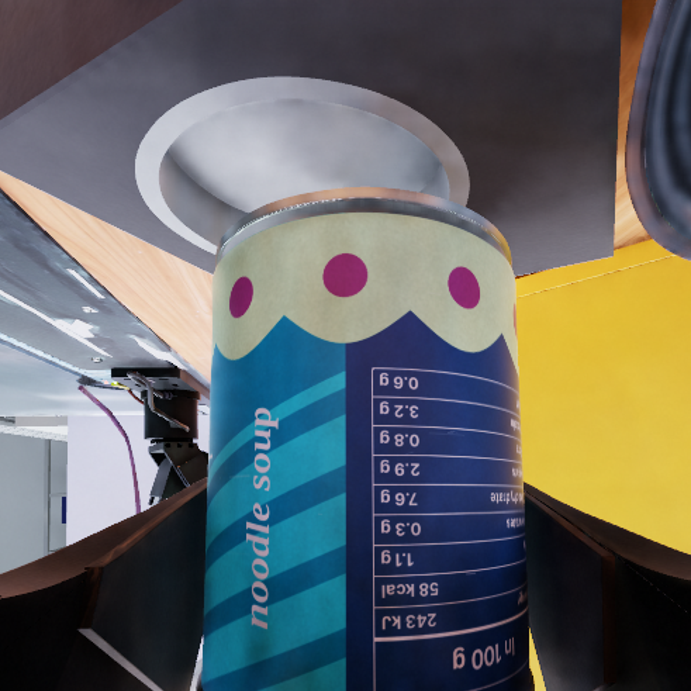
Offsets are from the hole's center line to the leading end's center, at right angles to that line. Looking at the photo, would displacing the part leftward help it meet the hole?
Yes

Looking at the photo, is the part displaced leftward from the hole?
No

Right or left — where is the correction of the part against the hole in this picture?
Left

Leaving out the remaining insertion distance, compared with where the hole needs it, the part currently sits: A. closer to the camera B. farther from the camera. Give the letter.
A

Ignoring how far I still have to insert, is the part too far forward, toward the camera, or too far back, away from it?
It's too far forward.

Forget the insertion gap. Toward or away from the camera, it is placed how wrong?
Too much toward the camera

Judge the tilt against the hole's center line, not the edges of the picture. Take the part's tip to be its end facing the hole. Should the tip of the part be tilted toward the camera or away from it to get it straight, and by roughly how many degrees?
Toward the camera, 3°

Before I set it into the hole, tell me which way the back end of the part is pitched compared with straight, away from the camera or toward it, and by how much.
Toward the camera by 3°
